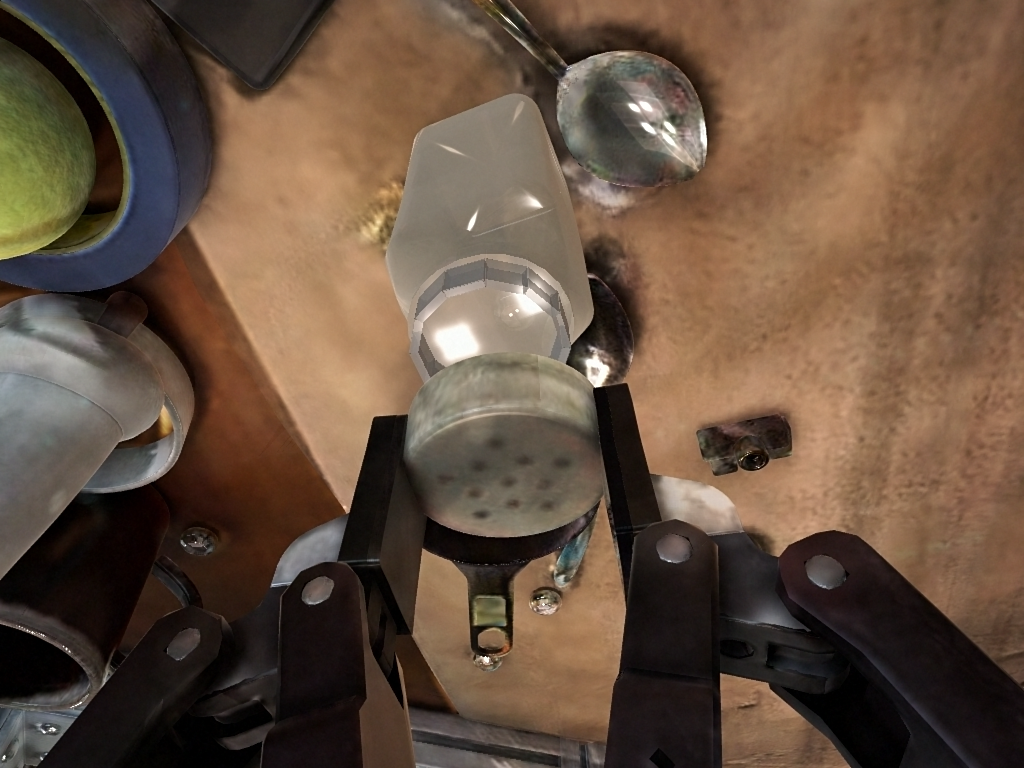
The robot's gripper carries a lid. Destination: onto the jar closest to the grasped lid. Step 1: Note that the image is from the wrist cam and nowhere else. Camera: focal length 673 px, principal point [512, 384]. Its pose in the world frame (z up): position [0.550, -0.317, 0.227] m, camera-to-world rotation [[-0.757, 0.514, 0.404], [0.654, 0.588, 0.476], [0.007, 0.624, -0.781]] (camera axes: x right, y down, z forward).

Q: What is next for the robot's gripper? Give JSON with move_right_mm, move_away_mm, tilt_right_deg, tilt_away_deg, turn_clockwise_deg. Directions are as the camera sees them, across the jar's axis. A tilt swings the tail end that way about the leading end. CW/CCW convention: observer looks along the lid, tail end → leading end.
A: {"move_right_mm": -3.8, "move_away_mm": -7.4, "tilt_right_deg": -1, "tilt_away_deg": -7, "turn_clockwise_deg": 0}
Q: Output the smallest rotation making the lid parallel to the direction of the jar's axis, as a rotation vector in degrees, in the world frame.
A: [6, -4, 0]
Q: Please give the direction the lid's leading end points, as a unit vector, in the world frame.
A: [-0.07, -0.10, -0.99]
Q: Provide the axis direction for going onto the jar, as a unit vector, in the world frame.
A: [0.00, 0.00, -1.00]
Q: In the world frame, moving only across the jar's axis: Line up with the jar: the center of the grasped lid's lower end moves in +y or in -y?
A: -y
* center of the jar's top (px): [489, 350]
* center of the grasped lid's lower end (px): [506, 420]
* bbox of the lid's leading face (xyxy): [408, 349, 605, 478]
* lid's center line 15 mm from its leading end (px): [507, 478]
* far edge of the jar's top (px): [489, 411]
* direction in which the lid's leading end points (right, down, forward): [-0.02, -0.71, 0.70]
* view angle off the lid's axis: 49°
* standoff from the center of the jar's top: 14.8 mm
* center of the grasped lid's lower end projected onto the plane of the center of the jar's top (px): [506, 376]
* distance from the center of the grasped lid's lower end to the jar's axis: 8.3 mm
